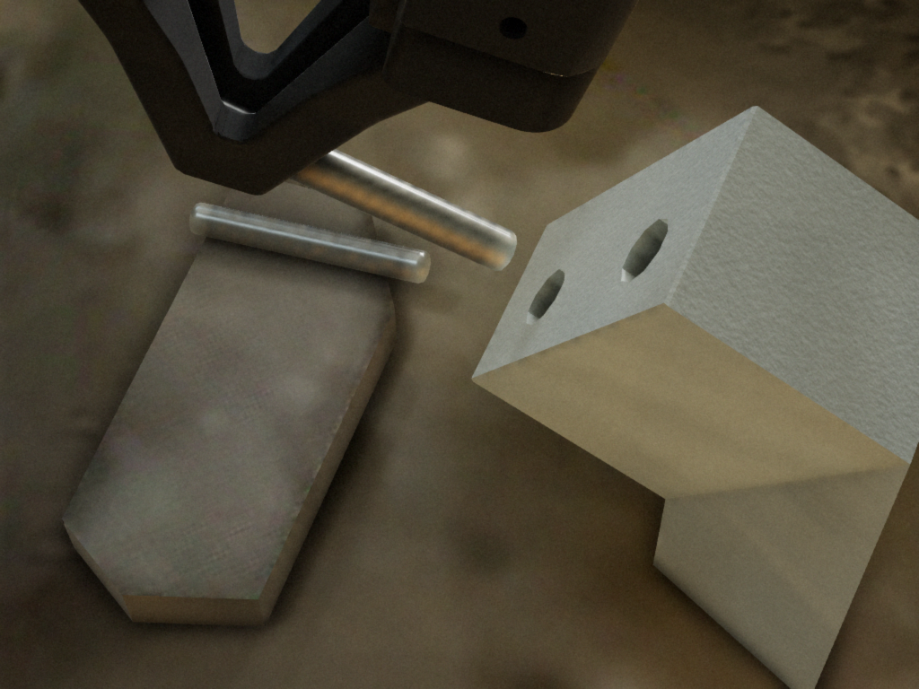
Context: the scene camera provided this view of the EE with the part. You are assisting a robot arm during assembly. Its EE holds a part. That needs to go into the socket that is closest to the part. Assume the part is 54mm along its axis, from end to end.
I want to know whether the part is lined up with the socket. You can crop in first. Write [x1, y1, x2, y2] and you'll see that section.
[250, 90, 560, 400]
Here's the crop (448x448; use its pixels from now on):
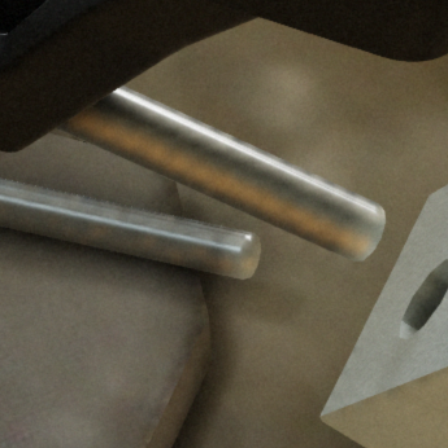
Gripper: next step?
Swing the part's tail end 8 degrees up in the image and 6 degrees farther from the camera, pivoting on its leading end. Shift the part 2.7 mm down in the image and 2.1 mm closer to the camera. Then guide it straight in.
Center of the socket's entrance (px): [427, 298]
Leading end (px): [374, 236]
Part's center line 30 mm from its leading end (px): [136, 128]
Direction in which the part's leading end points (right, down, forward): [0.87, 0.37, 0.33]
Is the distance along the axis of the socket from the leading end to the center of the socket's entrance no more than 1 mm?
No
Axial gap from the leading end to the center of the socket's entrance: 8.6 mm
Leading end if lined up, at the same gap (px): [364, 259]
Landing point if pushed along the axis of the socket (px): [435, 276]
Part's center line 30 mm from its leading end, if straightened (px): [150, 93]
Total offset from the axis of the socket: 3.4 mm
